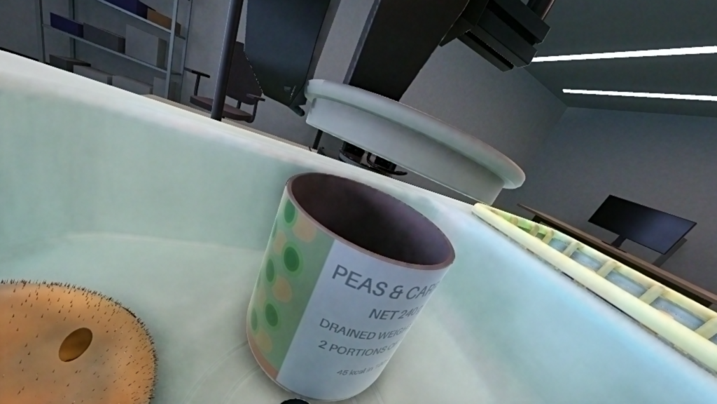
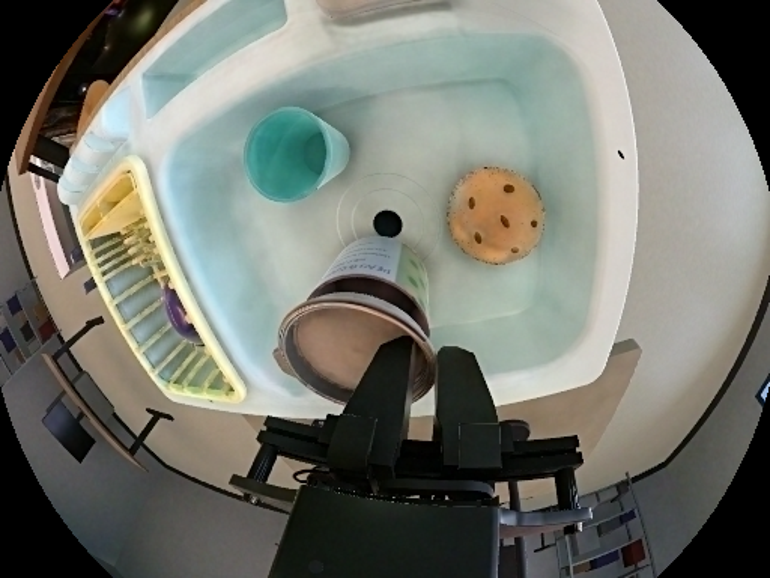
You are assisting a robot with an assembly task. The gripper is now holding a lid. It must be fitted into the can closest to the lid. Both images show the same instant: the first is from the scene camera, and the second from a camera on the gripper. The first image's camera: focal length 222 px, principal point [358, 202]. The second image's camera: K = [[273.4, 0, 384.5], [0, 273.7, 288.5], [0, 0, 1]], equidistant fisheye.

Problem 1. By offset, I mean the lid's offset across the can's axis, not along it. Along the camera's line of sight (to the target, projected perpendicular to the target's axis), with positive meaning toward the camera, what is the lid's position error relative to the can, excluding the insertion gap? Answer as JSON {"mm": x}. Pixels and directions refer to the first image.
{"mm": 5.6}

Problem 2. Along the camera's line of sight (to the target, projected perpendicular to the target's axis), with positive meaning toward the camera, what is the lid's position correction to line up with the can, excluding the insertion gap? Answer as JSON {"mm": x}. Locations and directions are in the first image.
{"mm": -5.6}

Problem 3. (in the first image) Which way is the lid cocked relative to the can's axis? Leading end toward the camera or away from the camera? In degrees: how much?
Toward, 6.0°
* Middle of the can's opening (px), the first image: [373, 208]
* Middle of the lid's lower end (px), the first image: [394, 163]
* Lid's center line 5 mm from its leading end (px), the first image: [401, 148]
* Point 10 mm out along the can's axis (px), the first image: [384, 184]
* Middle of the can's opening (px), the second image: [363, 333]
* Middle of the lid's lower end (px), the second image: [358, 350]
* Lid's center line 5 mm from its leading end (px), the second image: [355, 359]
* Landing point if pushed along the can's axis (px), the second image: [366, 324]
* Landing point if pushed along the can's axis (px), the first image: [371, 213]

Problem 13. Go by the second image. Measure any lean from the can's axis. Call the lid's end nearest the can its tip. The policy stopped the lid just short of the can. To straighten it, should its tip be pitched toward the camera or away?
Its tip should be pitched away from the camera.

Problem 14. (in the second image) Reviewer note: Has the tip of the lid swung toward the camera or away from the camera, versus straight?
The tip has swung 6.0° toward the camera.
